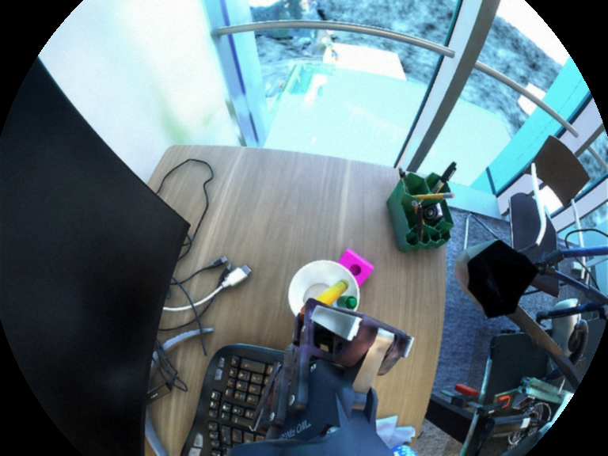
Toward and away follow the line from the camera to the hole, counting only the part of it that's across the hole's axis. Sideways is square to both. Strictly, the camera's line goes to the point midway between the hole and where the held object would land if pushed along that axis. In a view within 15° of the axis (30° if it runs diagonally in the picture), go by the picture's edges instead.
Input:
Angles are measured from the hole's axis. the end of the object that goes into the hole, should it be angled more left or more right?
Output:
left
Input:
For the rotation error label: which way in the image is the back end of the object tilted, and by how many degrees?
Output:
Left, 5.7°
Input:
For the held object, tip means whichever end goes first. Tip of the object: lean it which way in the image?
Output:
Left
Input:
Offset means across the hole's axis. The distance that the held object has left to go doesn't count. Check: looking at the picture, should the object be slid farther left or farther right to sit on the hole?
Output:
Farther right
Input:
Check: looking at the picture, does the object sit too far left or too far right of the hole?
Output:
Too far left
